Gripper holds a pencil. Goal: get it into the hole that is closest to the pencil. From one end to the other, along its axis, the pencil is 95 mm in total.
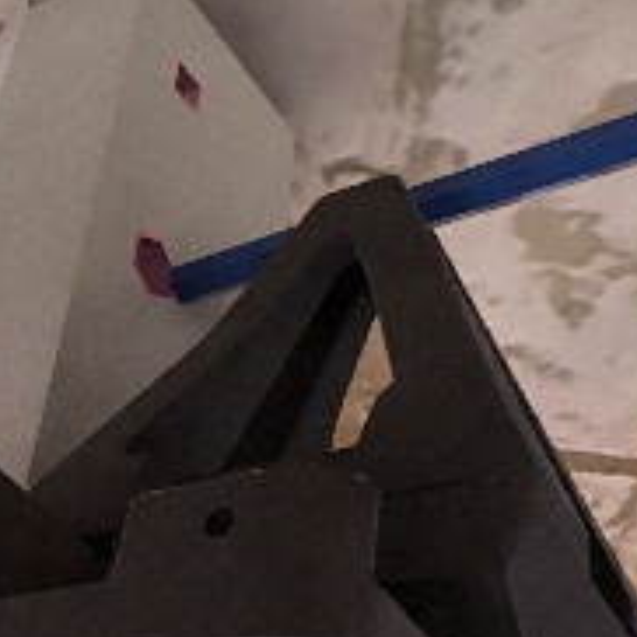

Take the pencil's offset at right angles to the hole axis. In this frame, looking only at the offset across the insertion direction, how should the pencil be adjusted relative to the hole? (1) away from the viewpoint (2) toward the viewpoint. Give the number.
2
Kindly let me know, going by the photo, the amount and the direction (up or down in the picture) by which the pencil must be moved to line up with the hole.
Up, 4.5 mm
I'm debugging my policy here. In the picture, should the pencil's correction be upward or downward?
Upward
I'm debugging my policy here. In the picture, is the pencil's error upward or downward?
Downward
